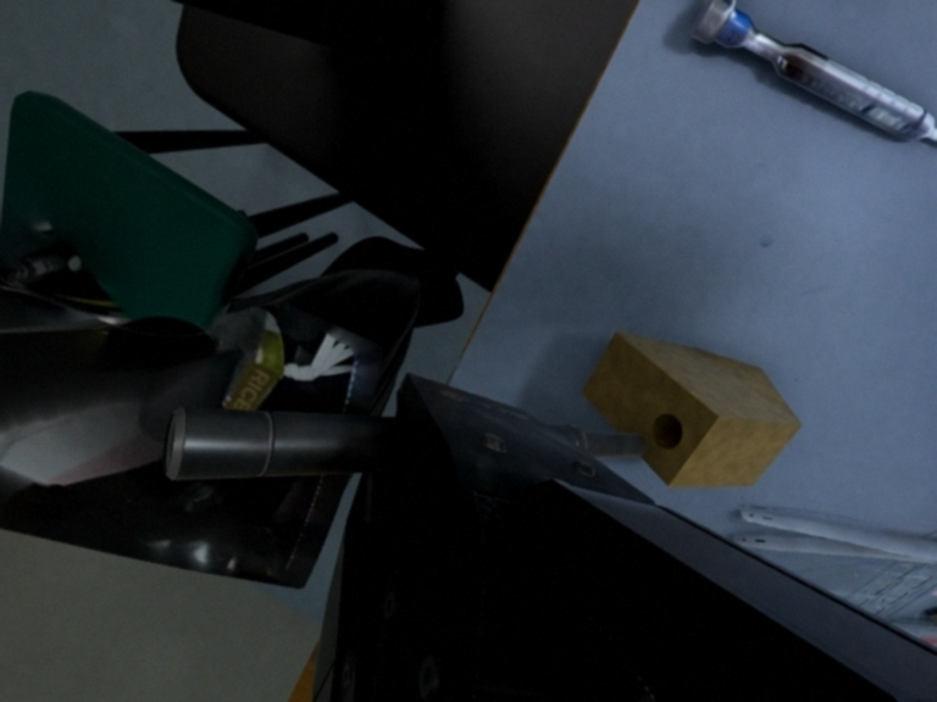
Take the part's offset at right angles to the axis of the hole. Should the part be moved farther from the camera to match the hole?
Yes
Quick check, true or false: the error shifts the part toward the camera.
True
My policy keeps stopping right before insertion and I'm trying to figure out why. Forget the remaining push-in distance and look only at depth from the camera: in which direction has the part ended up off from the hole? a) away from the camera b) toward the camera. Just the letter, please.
b
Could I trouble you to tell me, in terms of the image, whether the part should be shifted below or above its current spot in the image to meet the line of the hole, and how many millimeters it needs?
Above, 4.6 mm
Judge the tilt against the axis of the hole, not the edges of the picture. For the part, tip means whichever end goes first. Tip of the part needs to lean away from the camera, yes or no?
No
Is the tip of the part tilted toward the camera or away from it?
away
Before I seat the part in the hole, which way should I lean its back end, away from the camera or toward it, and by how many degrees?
Away from the camera, by 8 degrees.
